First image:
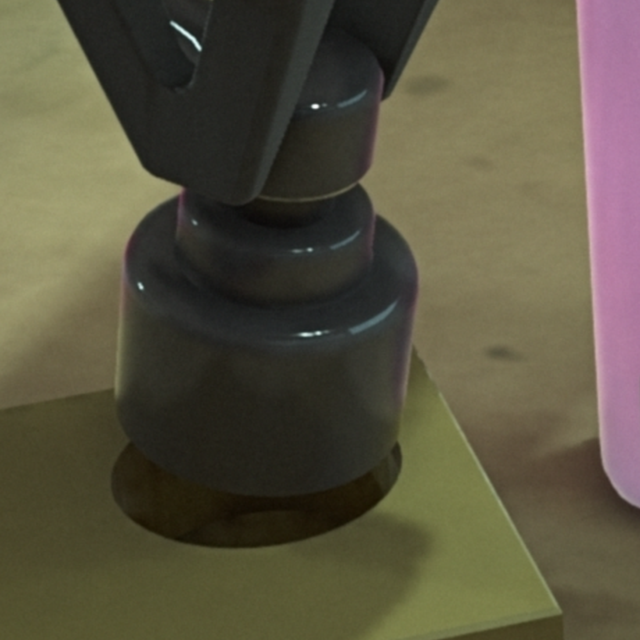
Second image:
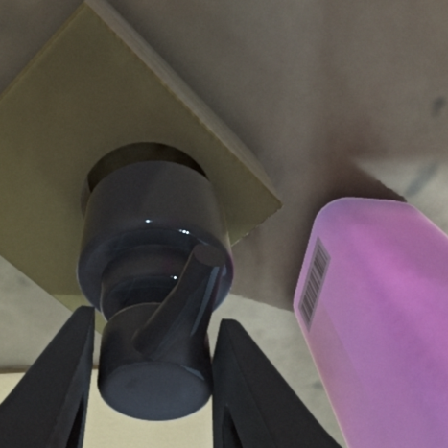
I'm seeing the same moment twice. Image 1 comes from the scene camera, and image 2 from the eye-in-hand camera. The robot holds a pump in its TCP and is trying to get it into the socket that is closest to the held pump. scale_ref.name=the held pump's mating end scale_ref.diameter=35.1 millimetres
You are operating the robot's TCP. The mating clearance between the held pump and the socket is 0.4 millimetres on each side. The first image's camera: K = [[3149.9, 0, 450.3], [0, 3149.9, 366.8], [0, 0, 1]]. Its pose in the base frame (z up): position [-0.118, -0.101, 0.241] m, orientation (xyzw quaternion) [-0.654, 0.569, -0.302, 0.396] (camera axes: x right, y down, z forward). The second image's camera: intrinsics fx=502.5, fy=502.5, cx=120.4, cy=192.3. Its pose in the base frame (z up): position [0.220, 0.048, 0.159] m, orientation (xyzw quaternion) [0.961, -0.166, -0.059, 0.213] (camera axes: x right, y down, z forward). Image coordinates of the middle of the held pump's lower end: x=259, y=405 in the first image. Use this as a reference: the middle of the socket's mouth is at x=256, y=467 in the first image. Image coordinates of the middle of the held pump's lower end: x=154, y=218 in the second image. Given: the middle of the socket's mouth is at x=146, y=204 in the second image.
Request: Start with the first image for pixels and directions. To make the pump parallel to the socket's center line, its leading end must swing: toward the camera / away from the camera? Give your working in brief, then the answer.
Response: If it were straight, the pump would be seen about 59° from end-on
It's seen about 53° from end-on
Its rear end leans 59 - 53 = 6° toward the camera, so its leading end points away from the camera
Answer: Toward
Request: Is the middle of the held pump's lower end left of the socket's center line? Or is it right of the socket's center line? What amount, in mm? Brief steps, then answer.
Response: Leading end at x=259, y=405, socket at x=256, y=467
Gap along the axis ≈ 7.8 mm
Pushed straight in, it lands at x=264, y=459
Its miss has a component of 9.2 px right
Scale that way ≈ 8.12 px/mm
Offset = 9.2 / 8.12 = 1.1 mm
Answer: Right, 1.1 mm
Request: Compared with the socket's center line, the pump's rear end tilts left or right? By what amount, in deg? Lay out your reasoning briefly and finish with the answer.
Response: Leading end at x=259, y=405
30 mm back along its center line: x=278, y=201
If it were straight, that would be at x=237, y=187
The difference has a component of 39.4 px right
At about 8.55 px/mm, that's 39.4 / 8.55 = 4.6 mm
Its rear end leans asin(4.6 / 30) = 9° that way, so its leading end points left
Answer: Right, 9°
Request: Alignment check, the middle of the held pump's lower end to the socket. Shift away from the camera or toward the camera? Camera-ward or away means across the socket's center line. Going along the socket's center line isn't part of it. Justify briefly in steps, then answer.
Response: The first image: leading end at x=259, y=405, socket at x=256, y=467
The second image: leading end at x=154, y=218, socket at x=146, y=204
Let g be the gap along the axis, d the offset away from the first image's camera, and s the offset to the right in the first image
s ≈ 1.1 mm
In the first image it looks 7.5 mm out along the axis: 0.85 g + 0.53 d = 7.5
In the second image it looks 2.0 mm across the axis (right is positive): 0.82 d + 0.57 s = 2.0
Solving: g = 7.8 mm, d = 1.7 mm
Answer: Toward
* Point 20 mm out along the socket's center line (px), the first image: x=241, y=326
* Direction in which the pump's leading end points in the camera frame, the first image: [-0.11, 0.80, 0.59]
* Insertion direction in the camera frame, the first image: [0.06, 0.86, 0.50]
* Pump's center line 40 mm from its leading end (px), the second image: x=154, y=350
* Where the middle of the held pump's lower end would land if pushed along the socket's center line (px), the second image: x=153, y=204
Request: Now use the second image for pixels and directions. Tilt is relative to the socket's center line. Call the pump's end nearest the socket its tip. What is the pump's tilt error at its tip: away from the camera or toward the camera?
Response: The tip is off by 11° toward the camera.
